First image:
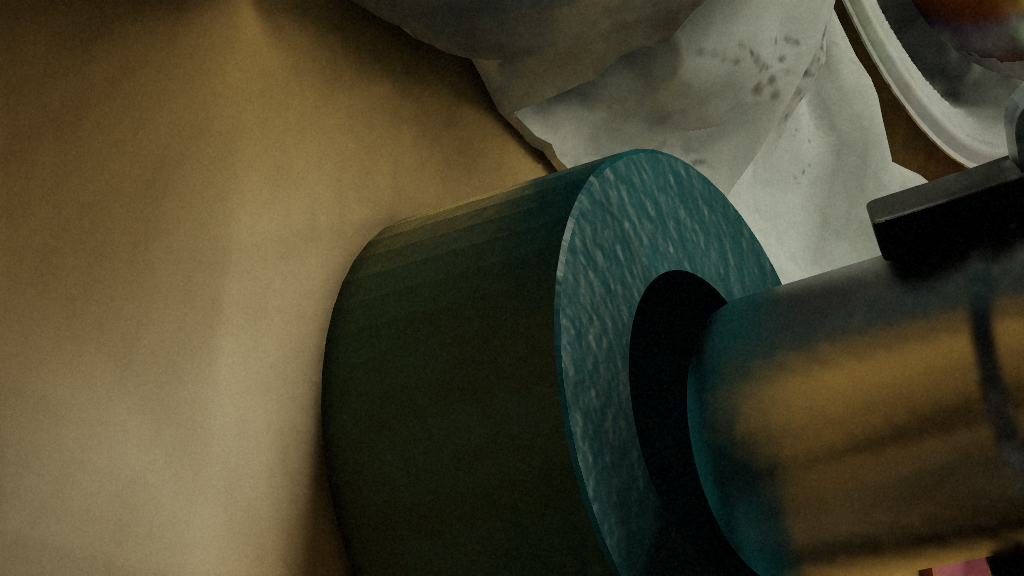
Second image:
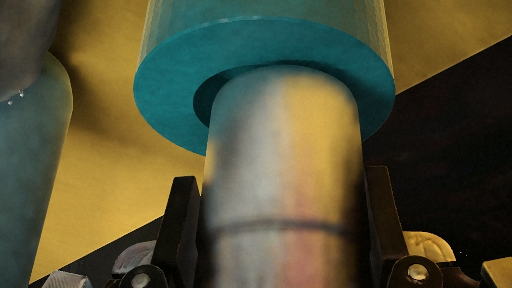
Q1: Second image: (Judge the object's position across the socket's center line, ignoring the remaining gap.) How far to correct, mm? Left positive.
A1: 7.9 mm
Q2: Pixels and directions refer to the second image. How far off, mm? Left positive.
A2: -7.9 mm
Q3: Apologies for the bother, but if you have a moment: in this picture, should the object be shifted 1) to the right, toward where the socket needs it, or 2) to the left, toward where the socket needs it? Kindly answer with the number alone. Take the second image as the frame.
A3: 2
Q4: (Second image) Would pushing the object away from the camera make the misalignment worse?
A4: No
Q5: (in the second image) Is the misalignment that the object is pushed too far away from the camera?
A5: No
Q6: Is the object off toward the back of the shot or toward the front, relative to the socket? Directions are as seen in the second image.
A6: Toward the front
